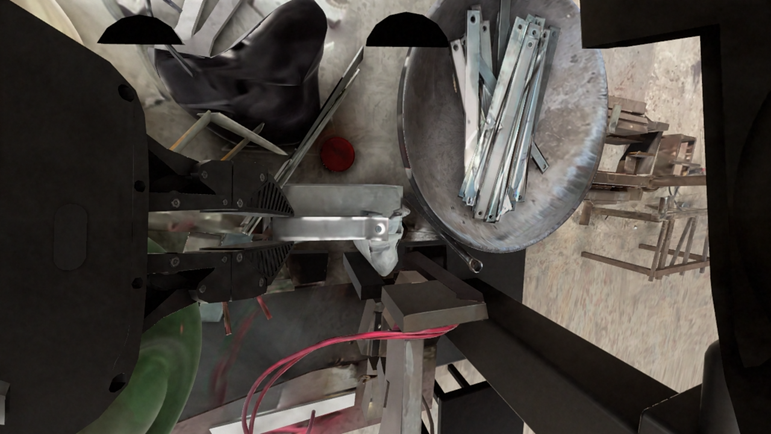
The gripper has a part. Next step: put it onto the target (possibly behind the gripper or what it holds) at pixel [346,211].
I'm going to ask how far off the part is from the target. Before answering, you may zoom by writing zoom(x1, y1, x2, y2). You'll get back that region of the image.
zoom(140, 110, 460, 430)
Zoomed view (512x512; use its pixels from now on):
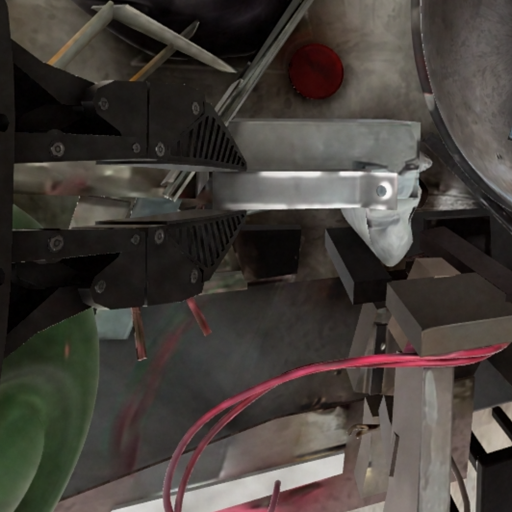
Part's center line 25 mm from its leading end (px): [305, 186]
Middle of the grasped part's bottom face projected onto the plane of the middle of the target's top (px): [297, 180]
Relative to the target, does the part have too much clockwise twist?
Yes.
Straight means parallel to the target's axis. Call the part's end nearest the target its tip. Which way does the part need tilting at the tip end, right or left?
Right
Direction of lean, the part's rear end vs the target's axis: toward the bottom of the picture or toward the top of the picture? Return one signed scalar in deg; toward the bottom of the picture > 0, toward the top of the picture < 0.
-6
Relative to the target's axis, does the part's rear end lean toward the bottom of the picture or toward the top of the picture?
Up
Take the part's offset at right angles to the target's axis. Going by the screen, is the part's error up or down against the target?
The error is down on the screen.
